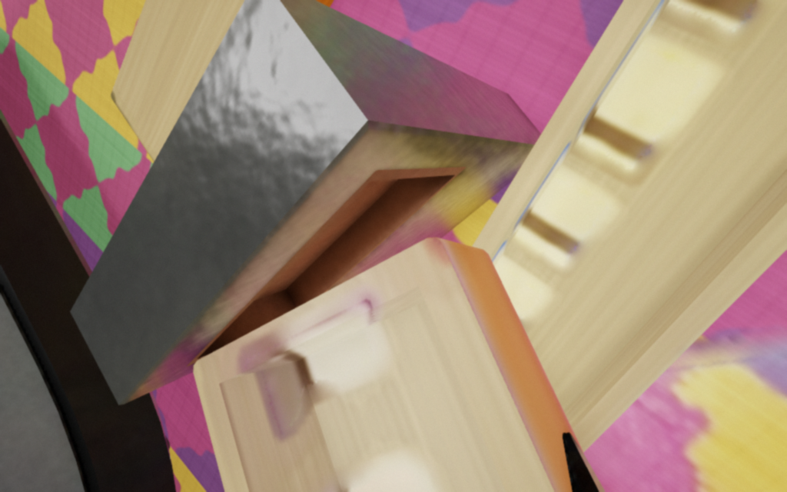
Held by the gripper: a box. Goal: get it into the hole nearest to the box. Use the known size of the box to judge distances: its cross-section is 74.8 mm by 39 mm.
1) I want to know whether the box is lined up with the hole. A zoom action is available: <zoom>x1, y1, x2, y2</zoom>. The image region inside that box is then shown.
<zoom>50, 22, 520, 492</zoom>
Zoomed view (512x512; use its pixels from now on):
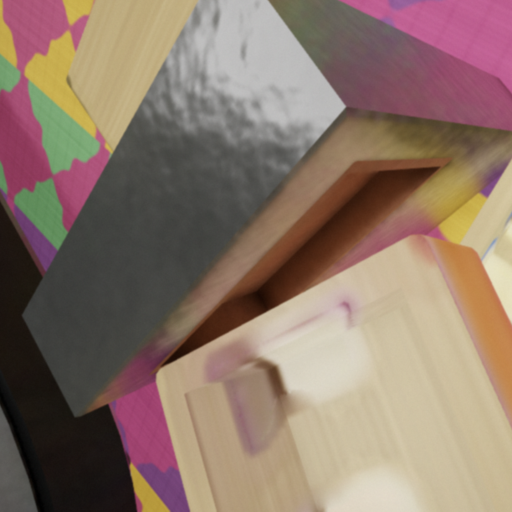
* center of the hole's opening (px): x=298, y=268
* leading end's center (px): x=318, y=305
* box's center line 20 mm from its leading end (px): x=347, y=384
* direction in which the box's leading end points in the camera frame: [-0.37, -0.89, 0.25]
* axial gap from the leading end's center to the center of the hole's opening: 11 mm
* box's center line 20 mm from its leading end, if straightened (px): x=364, y=375
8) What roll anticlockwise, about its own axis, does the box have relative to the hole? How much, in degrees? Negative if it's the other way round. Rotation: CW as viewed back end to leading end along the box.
-11
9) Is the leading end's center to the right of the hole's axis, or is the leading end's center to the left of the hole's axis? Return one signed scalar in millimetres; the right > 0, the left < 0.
-1
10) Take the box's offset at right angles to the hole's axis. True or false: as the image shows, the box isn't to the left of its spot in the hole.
False
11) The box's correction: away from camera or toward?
Away from the camera.
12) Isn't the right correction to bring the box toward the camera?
No
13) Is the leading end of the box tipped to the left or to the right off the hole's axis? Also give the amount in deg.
13 degrees right
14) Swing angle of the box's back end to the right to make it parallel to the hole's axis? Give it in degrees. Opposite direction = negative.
13
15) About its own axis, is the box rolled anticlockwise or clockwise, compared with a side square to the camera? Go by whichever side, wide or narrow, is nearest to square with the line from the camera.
anticlockwise
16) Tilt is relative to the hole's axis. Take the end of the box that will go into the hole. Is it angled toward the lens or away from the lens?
Away from the lens
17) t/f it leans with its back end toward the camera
true
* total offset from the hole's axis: 4 mm
